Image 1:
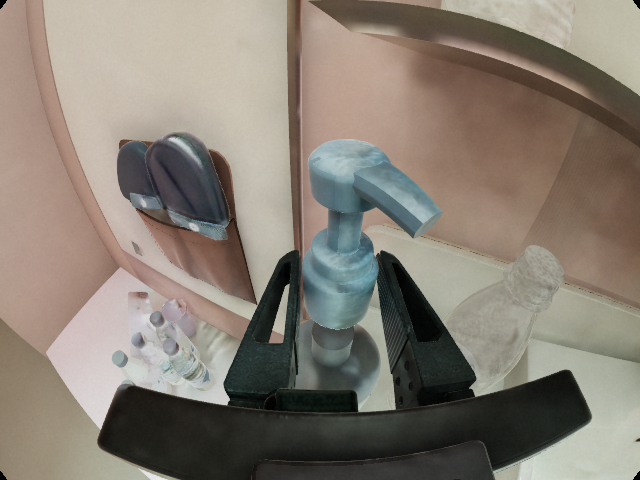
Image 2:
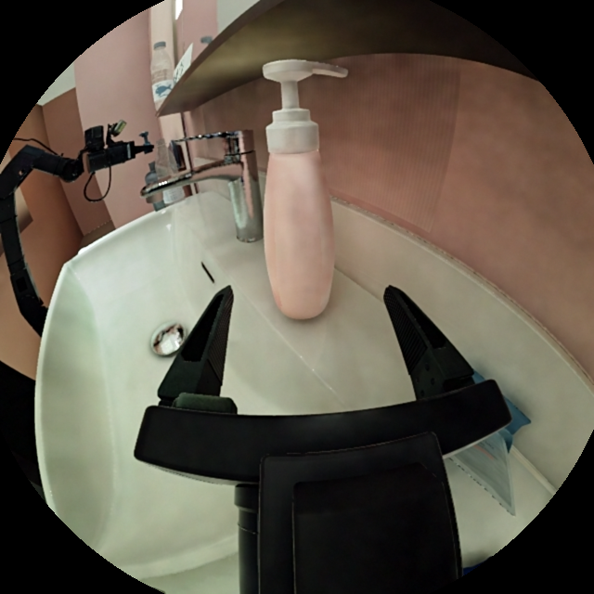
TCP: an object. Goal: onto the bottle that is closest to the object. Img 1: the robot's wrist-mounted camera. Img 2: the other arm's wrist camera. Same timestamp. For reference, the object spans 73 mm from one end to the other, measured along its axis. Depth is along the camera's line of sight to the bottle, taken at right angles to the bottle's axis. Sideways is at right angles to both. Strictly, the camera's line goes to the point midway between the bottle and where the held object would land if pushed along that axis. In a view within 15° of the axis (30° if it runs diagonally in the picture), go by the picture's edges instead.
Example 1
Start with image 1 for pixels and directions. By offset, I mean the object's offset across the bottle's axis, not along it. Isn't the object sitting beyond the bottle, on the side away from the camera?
No
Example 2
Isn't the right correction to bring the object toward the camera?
No
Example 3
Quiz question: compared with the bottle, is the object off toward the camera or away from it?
Toward it
